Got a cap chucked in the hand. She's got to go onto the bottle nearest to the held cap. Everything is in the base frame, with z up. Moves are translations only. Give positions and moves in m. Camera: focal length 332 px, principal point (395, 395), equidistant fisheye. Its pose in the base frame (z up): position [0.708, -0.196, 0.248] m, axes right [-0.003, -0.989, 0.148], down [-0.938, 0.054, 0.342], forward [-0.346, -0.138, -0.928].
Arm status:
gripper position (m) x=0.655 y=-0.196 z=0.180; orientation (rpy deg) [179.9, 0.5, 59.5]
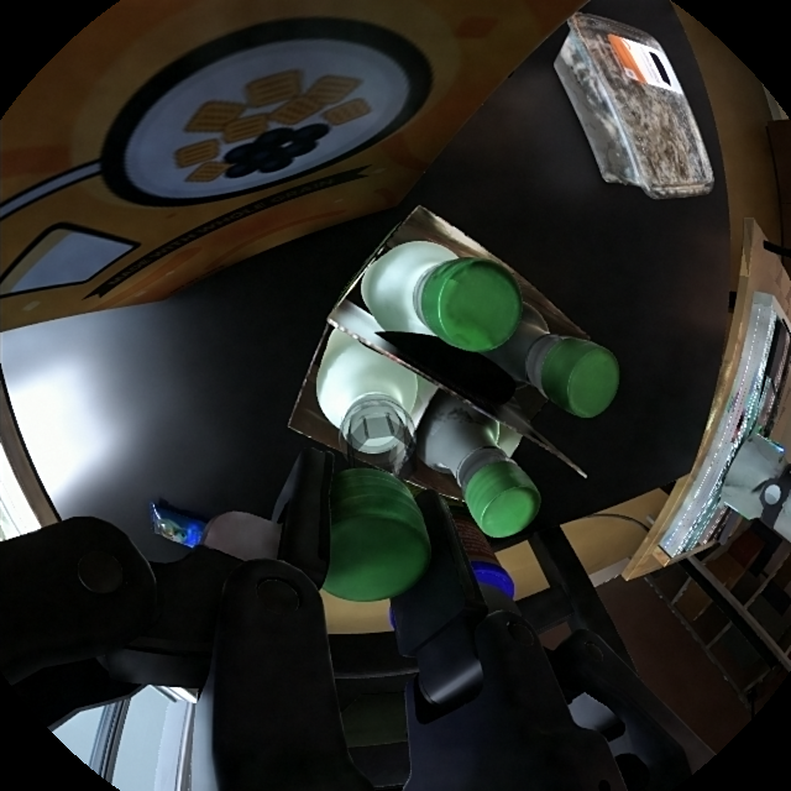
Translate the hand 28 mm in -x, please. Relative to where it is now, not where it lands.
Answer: x=-0.028 y=0.000 z=0.000

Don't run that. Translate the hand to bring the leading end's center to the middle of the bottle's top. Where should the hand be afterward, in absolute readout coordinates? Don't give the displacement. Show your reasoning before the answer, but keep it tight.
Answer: Now at x=0.655 y=-0.196 z=0.180
Move by x=0.000 y=-0.008 z=-0.021
x: 0.655 + 0.000 = 0.655
y: -0.196 - 0.008 = -0.204
z: 0.180 - 0.021 = 0.159
=> x=0.655 y=-0.204 z=0.159

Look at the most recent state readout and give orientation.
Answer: [179.9, 0.5, 59.5]
